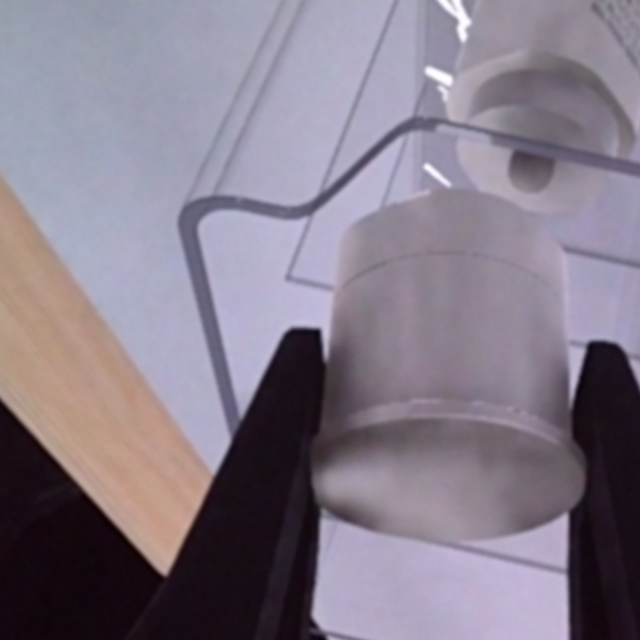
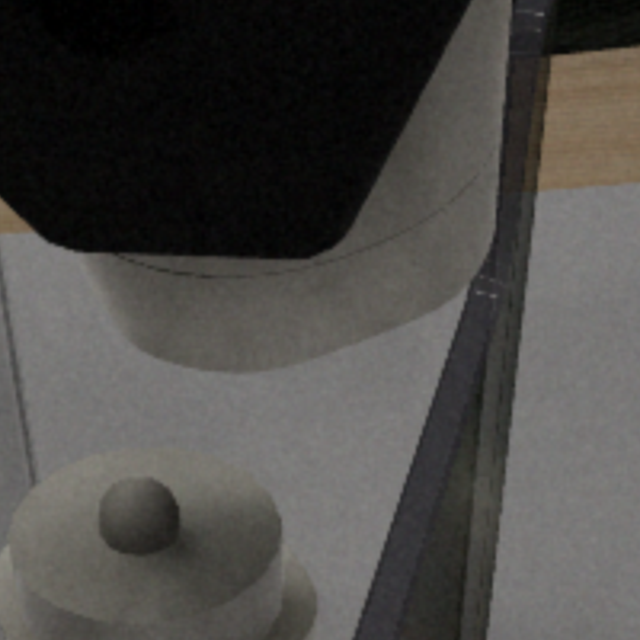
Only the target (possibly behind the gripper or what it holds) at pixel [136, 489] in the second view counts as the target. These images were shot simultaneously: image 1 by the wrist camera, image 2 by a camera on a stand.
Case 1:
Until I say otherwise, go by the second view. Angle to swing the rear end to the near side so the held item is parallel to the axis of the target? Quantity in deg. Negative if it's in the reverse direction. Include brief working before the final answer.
If it were straight, the held item would be seen about 59° from end-on
It's seen about 47° from end-on
Its rear end leans 59 - 47 = 12° to the near side, so its leading end points to the far side
Answer: -12
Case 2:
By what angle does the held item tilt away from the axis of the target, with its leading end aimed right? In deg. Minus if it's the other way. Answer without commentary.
+3
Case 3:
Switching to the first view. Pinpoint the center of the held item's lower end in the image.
[452, 262]
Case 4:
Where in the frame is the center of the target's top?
[526, 185]
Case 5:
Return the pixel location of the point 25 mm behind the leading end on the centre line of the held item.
[445, 474]
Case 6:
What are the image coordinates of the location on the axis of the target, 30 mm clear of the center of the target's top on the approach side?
[468, 396]
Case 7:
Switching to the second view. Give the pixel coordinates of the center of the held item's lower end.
[270, 227]
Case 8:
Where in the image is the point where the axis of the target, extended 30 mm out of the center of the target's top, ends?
[95, 103]
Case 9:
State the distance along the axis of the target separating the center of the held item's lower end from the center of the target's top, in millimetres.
19.1 mm
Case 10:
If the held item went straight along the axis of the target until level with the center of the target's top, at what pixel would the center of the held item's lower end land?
[275, 463]
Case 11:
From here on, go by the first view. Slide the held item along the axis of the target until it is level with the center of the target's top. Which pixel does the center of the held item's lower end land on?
[492, 130]
